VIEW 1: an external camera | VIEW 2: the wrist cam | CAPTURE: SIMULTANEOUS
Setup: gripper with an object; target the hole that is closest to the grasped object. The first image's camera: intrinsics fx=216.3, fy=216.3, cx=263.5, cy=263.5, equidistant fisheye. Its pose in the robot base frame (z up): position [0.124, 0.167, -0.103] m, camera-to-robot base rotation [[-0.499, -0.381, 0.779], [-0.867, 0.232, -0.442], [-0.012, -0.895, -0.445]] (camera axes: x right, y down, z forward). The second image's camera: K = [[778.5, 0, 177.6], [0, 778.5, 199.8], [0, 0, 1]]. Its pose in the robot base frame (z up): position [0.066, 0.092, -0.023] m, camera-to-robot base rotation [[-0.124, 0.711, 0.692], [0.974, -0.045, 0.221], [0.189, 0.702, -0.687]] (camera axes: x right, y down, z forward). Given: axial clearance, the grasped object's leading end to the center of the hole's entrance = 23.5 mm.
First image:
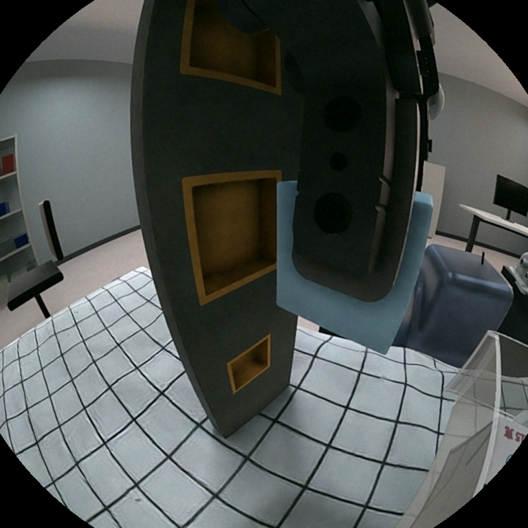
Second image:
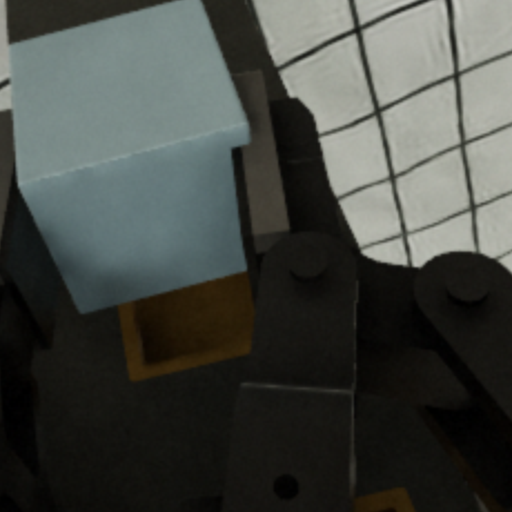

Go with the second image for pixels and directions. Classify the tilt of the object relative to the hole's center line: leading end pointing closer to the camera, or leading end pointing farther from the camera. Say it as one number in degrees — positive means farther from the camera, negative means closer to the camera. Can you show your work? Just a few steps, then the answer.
If it were straight, the object would be seen about 42° from end-on
It's seen about 42° from end-on
Its rear end leans 42 - 42 = 0°
So: 0

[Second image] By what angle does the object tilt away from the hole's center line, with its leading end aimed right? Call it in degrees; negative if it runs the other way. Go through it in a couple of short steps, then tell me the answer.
Leading end at (158, 218)
30 mm back along its center line: (123, 103)
If it were straight, that would be at (129, 100)
The difference has a component of 6.4 px left
At about 6.0 px/mm, that's 6.4 / 6.0 = 1.1 mm
Its rear end leans asin(1.1 / 30) = 2° that way, so its leading end points right
So: +2

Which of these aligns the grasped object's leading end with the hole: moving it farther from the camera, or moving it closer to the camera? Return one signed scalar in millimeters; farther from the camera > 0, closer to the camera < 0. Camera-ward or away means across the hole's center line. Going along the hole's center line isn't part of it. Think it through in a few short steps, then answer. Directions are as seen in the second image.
The second image: leading end at (158, 218), hole at (212, 271)
The first image: leading end at (310, 235), hole at (242, 232)
Let g be the gap along the axis, d the offset away from the second image's camera, and s the offset to the right in the second image
s ≈ -8.8 mm
In the second image it looks 12.0 mm out along the axis: 0.61 g + 0.79 d + 0.03 s = 12.0
In the first image it looks -6.1 mm across the axis (down is positive): 0.91 d + 0.42 s = -6.1
Solving: g = 23.5 mm, d = -2.6 mm
So: +2.6
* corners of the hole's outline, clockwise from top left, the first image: (191, 186), (276, 177), (276, 263), (205, 296)
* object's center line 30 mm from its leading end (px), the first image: (401, 260)
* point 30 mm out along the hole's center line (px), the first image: (311, 255)
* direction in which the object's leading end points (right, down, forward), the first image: [-0.74, -0.28, 0.62]
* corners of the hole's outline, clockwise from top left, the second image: (117, 227), (272, 190), (323, 322), (142, 366)
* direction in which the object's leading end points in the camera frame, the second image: [0.17, 0.65, 0.74]
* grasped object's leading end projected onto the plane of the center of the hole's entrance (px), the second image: (175, 289)
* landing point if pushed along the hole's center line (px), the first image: (259, 221)

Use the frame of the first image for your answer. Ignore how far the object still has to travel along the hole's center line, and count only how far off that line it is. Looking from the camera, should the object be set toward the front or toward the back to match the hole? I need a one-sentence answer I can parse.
It should be set toward the front.

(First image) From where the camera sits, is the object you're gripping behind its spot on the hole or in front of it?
Behind
